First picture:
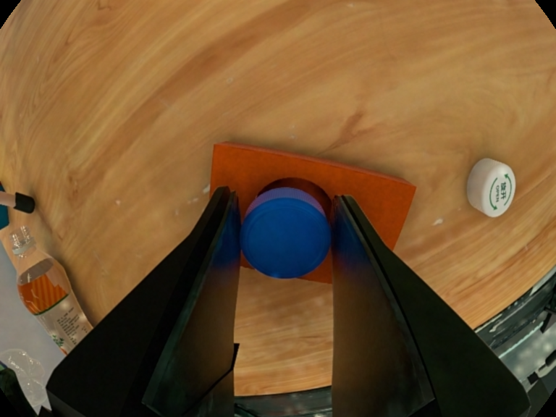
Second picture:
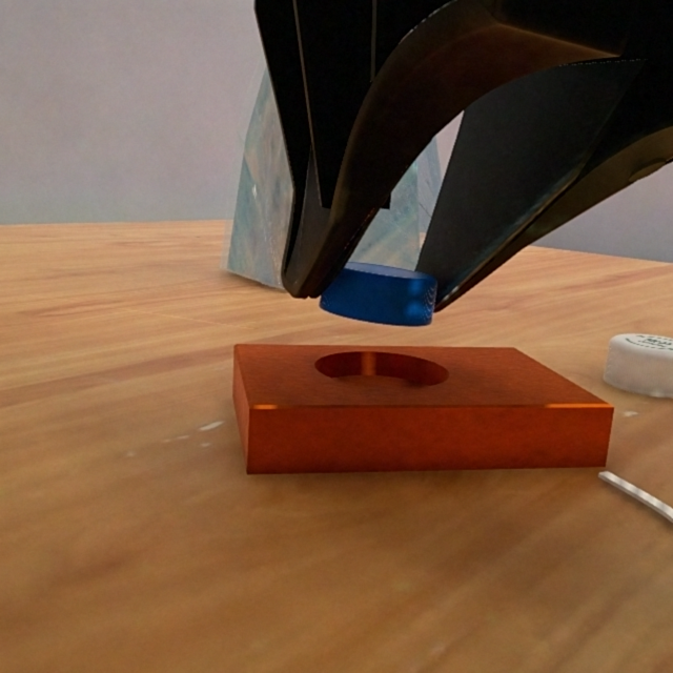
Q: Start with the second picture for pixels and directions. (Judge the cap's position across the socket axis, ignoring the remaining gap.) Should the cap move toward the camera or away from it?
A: toward
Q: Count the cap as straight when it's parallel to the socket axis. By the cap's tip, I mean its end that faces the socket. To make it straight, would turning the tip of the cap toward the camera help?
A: No
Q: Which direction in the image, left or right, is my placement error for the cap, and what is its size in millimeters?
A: Left, 2.9 mm
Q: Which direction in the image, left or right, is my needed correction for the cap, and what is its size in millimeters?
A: Right, 2.9 mm
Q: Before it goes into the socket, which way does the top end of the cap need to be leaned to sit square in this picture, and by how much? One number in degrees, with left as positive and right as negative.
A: 4°
